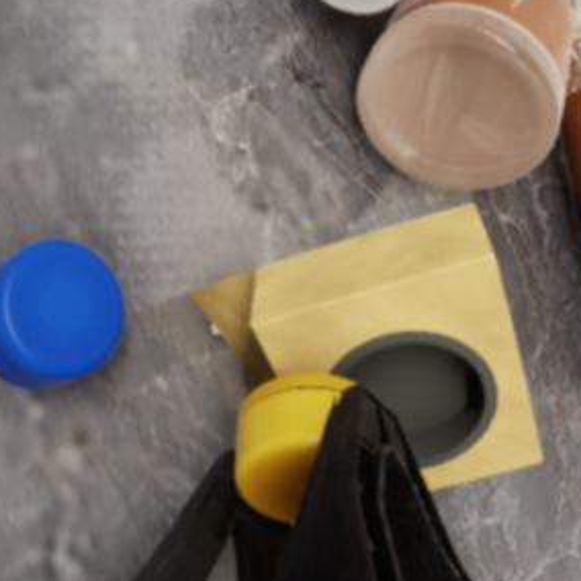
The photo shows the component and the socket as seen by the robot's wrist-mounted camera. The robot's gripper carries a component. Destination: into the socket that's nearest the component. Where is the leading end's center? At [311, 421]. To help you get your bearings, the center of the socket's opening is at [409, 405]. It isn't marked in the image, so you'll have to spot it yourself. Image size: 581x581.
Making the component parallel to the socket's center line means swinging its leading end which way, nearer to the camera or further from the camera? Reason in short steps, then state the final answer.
If it were straight, the component would be seen about 40° from end-on
It's seen about 51° from end-on
Its tail end leans 51 - 40 = 11° further from the camera, so its leading end points nearer to the camera
Final answer: further
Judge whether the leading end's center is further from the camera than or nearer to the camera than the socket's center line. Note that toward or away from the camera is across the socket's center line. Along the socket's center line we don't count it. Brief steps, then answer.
Leading end at [311, 421], socket at [409, 405]
Gap along the axis ≈ 8.0 mm
Pushed straight in, it lands at [311, 397]
Its miss has a component of 14.2 px nearer to the camera
Scale that way ≈ 3.63 px/mm
Offset = 14.2 / 3.63 = 3.9 mm
Final answer: nearer
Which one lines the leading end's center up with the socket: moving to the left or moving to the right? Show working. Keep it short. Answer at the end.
Leading end at [311, 421], socket at [409, 405]
Gap along the axis ≈ 8.0 mm
Pushed straight in, it lands at [311, 397]
Its miss has a component of 96.8 px to the left
Scale that way ≈ 4.67 px/mm
Offset = 96.8 / 4.67 = 20.7 mm
Final answer: right
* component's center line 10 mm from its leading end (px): [310, 460]
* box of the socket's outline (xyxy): [332, 342, 485, 461]
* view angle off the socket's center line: 40 degrees
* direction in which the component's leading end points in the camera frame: [0.00, -0.82, 0.58]
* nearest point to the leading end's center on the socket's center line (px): [412, 429]
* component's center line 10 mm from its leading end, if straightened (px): [311, 454]
